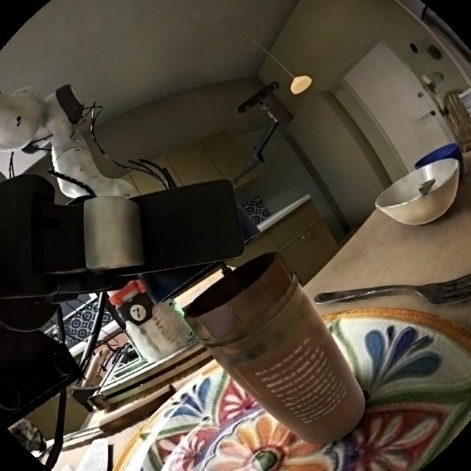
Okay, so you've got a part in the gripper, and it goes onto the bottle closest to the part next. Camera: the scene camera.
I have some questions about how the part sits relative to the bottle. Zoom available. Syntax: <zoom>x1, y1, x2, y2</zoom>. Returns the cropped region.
<zoom>140, 180, 330, 370</zoom>
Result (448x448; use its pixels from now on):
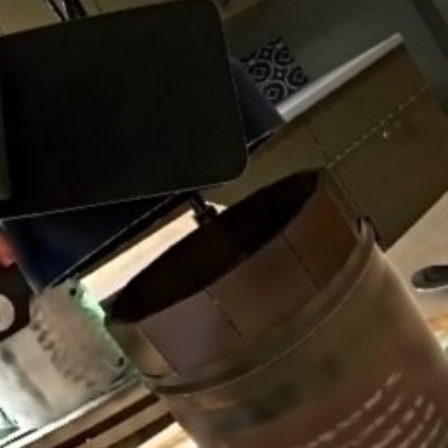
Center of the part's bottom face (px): (163, 211)
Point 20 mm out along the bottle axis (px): (144, 138)
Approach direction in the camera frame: [0.54, 0.84, 0.02]
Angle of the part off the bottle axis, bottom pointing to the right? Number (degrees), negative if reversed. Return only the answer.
+2
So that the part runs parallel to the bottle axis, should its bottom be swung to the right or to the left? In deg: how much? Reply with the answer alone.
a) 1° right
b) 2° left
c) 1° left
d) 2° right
b
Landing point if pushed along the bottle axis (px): (189, 250)
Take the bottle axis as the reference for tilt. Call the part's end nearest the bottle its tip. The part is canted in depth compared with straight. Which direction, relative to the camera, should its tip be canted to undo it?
Away from the camera
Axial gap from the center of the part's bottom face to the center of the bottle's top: 8.0 mm
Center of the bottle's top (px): (211, 240)
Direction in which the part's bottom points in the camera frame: [0.58, 0.81, -0.10]
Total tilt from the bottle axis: 7°
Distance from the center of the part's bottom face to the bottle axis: 5.0 mm
